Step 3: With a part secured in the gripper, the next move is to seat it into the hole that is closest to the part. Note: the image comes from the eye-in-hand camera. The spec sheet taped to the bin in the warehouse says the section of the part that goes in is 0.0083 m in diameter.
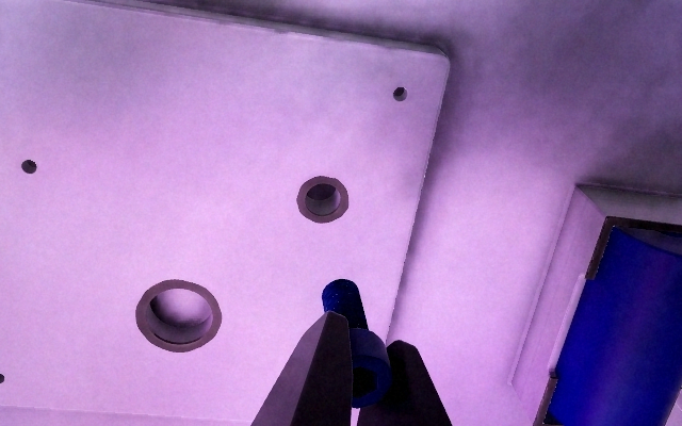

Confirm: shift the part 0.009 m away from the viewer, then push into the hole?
No. That move goes the wrong way. Tilt the part's rear end 3° toward the viewer, pivoting on its leading end. Move the part 0.009 m toward the viewer. Then push it straight in.

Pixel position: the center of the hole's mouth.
(322, 200)

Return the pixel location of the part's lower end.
(340, 292)

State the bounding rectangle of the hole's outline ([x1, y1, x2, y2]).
[305, 183, 340, 216]

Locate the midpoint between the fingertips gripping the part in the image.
(351, 338)

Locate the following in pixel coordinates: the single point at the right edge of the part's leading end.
(358, 289)

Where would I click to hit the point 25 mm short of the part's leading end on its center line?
(354, 369)

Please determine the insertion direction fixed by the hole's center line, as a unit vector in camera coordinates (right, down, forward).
[-0.10, -0.42, 0.90]

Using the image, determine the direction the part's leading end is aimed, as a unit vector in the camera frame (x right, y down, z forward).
[-0.11, -0.47, 0.88]

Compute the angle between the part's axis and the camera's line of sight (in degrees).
35°

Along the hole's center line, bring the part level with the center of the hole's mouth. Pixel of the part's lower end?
(328, 233)
